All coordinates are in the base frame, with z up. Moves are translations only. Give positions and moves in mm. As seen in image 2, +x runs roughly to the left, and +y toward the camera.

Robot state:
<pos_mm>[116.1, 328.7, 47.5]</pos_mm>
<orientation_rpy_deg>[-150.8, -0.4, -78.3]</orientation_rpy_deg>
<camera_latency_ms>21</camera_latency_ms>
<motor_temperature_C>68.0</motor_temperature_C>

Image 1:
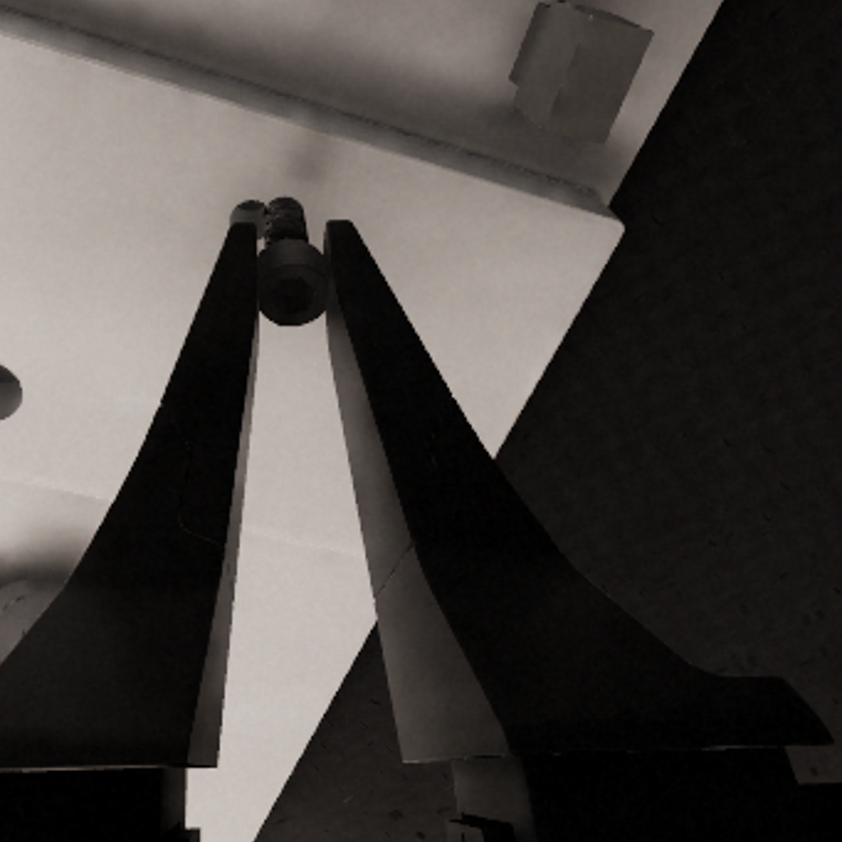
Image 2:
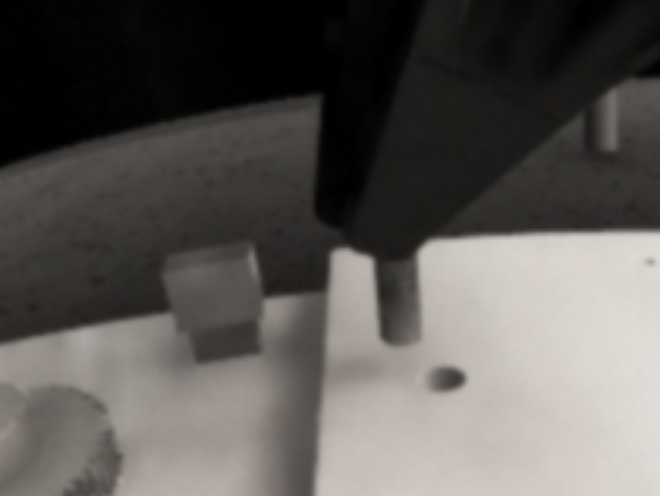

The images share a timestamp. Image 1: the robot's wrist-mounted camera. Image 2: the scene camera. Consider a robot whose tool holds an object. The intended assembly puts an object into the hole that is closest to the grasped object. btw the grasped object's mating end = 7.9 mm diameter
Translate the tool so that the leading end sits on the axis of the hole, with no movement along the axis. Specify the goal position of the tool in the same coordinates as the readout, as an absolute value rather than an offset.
[109.9, 333.4, 47.5]
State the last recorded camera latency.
21 ms
